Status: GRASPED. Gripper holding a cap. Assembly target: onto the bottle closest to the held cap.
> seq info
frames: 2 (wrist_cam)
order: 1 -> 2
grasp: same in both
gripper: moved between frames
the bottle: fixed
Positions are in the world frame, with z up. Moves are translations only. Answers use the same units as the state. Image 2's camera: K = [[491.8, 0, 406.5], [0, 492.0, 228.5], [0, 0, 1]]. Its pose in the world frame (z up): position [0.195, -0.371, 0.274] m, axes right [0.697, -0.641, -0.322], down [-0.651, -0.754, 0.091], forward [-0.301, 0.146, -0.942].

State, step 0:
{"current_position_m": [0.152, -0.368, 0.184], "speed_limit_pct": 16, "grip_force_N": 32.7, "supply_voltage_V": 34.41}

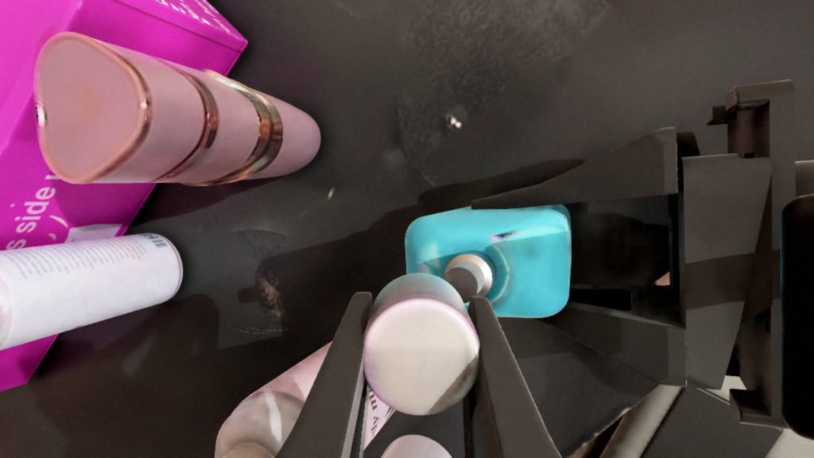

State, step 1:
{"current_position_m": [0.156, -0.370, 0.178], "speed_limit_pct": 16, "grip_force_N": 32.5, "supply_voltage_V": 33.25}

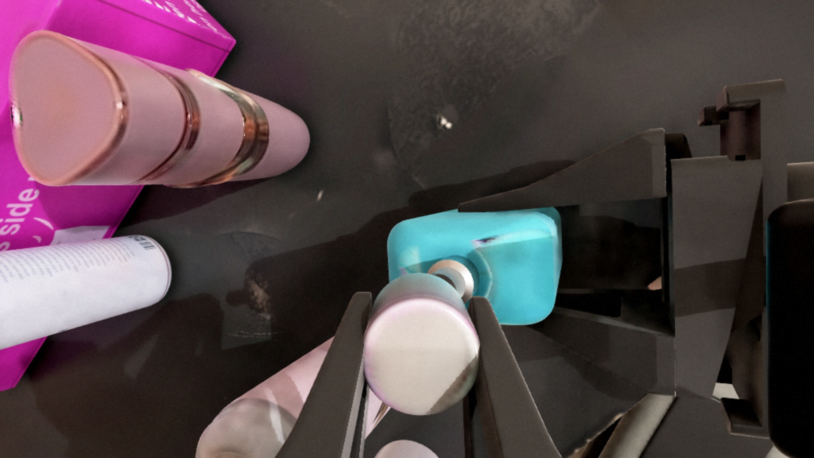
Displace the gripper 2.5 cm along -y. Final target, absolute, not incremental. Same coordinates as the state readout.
[0.156, -0.395, 0.178]
